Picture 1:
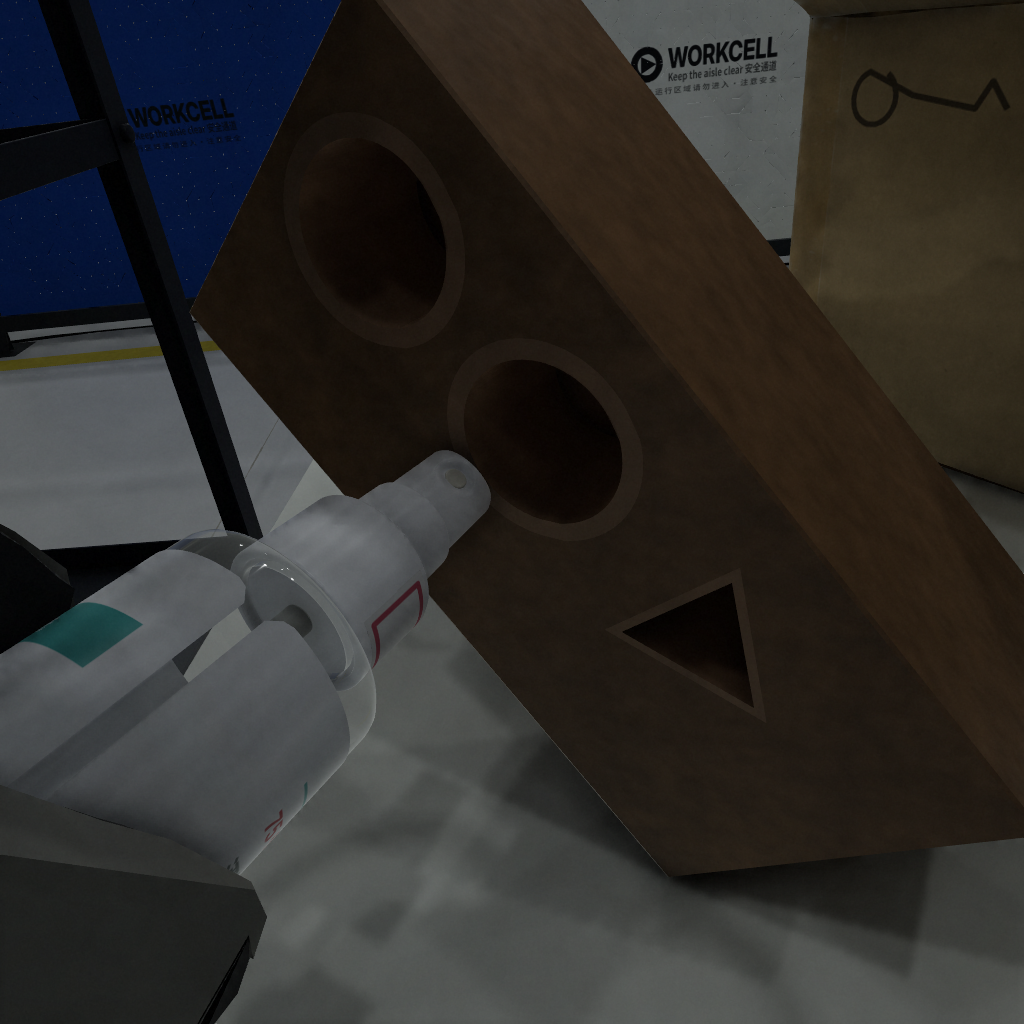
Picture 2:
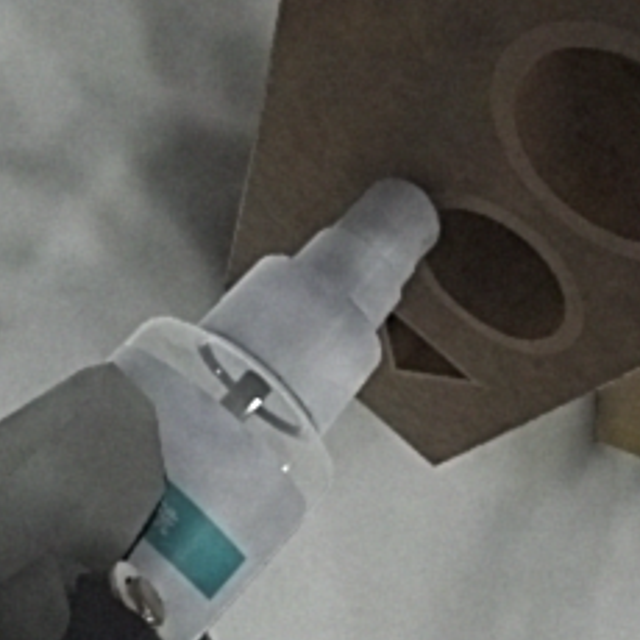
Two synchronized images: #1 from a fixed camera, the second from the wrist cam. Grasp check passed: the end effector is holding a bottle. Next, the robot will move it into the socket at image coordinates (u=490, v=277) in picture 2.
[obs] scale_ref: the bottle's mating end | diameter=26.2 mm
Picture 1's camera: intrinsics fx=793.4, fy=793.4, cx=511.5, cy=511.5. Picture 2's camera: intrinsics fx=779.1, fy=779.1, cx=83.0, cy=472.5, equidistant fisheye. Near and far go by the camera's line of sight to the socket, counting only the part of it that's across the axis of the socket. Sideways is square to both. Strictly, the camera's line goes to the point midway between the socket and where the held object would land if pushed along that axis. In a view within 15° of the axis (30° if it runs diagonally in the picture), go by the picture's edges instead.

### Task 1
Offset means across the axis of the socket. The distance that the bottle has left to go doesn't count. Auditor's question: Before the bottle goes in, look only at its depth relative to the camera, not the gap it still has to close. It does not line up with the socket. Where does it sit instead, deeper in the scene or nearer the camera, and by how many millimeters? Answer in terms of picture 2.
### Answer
Nearer the camera, 4.0 mm

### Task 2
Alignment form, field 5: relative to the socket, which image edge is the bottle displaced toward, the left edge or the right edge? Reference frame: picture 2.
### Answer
Left edge

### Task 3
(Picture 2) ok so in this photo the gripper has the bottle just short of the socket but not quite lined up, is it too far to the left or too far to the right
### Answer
too far to the left

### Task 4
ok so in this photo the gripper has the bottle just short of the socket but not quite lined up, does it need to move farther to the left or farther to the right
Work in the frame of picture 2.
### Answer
farther to the right
